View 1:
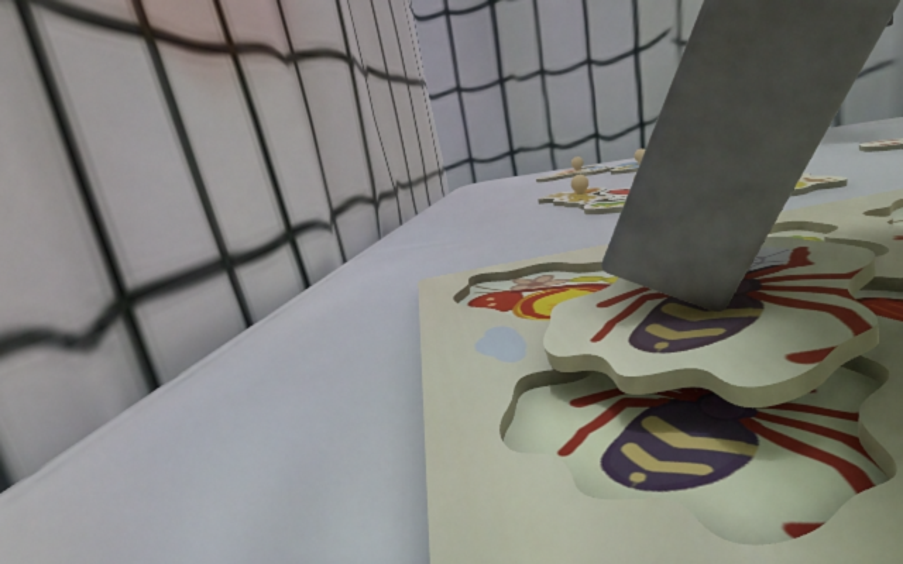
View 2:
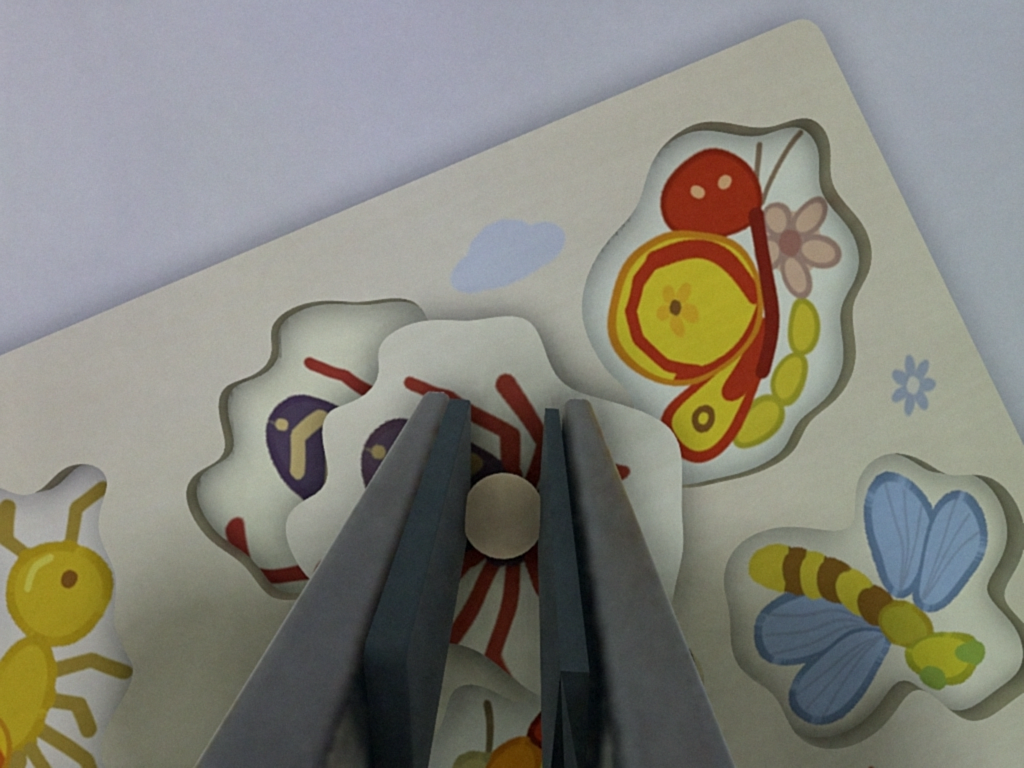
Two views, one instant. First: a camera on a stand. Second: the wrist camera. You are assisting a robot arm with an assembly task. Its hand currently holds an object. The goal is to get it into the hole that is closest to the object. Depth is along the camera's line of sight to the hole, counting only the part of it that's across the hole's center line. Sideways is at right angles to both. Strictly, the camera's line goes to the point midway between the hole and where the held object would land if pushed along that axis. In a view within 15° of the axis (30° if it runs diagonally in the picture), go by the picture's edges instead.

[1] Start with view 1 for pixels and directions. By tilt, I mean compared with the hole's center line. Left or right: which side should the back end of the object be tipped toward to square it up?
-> Right
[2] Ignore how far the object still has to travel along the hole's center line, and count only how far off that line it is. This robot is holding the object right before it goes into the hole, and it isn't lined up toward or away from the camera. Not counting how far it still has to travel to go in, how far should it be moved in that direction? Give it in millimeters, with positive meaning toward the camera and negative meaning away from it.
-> +20.1 mm
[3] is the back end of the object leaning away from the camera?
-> no
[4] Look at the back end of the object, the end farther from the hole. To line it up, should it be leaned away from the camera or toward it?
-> Away
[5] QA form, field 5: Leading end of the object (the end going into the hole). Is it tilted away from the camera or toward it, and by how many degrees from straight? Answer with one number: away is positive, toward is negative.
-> 5°
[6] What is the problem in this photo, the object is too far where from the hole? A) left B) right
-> B
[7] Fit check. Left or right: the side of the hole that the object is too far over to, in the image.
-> Right
